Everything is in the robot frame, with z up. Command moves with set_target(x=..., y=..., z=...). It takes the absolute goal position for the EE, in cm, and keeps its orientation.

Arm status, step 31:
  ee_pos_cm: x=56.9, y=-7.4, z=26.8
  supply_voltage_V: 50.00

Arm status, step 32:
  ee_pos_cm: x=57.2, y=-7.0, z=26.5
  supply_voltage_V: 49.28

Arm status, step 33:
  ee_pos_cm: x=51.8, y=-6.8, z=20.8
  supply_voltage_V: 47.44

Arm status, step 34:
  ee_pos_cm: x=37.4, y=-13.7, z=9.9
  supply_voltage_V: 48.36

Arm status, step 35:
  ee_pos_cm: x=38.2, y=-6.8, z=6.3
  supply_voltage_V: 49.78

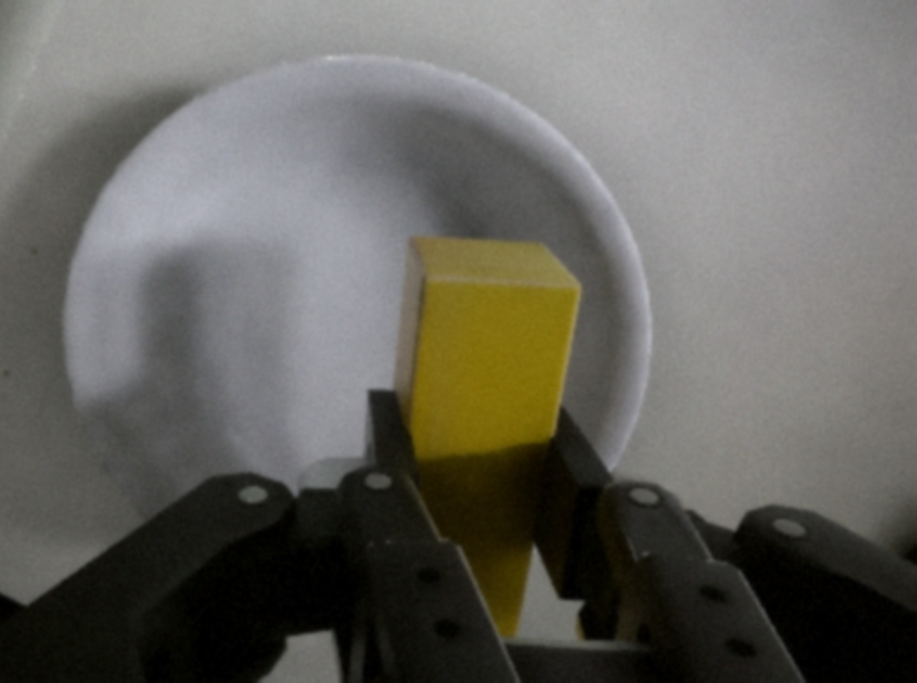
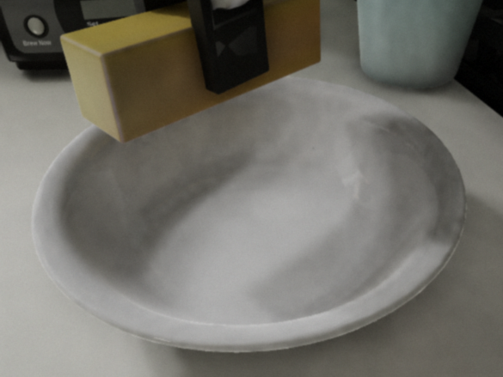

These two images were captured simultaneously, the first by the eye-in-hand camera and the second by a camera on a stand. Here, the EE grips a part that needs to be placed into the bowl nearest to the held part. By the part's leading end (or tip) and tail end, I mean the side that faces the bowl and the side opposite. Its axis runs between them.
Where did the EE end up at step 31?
x=56.9, y=-7.4, z=26.8
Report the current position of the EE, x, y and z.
x=38.2, y=-6.8, z=6.3
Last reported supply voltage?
49.78 V
